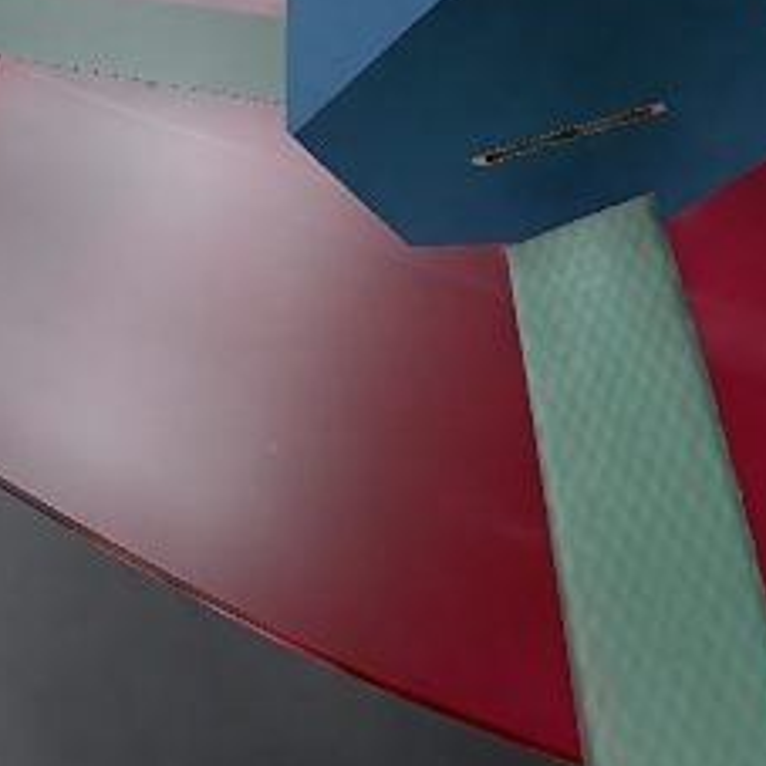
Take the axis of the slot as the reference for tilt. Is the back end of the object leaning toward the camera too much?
Yes
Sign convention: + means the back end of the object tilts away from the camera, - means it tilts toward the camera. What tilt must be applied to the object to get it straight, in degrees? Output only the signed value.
+15
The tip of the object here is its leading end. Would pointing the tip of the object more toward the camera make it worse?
No
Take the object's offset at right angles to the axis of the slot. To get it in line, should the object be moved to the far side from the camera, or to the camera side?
To the camera side, 6.7 mm.
